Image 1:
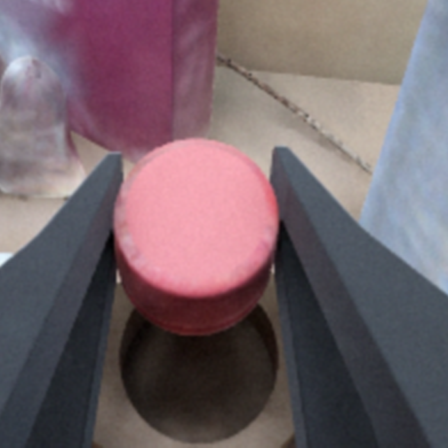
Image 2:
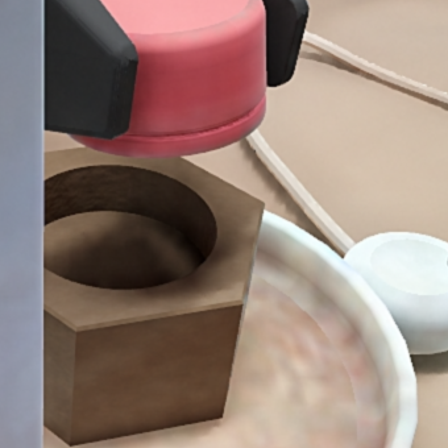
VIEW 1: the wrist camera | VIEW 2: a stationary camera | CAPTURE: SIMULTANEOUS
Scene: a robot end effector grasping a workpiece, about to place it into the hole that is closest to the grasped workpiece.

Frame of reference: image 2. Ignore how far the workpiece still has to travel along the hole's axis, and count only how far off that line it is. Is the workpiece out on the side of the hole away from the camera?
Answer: No
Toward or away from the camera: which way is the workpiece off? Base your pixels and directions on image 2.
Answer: Toward the camera
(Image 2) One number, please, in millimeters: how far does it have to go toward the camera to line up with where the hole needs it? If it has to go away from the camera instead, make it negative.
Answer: -3.4 mm
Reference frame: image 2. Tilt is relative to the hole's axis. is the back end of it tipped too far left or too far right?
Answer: left
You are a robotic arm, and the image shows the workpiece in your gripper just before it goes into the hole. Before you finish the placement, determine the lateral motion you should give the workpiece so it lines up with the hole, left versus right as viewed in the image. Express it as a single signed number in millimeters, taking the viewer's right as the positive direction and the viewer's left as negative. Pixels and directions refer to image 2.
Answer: -5.8 mm
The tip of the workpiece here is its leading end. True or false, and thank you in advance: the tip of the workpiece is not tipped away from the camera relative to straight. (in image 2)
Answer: True
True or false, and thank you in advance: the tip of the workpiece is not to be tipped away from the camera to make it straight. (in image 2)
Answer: False
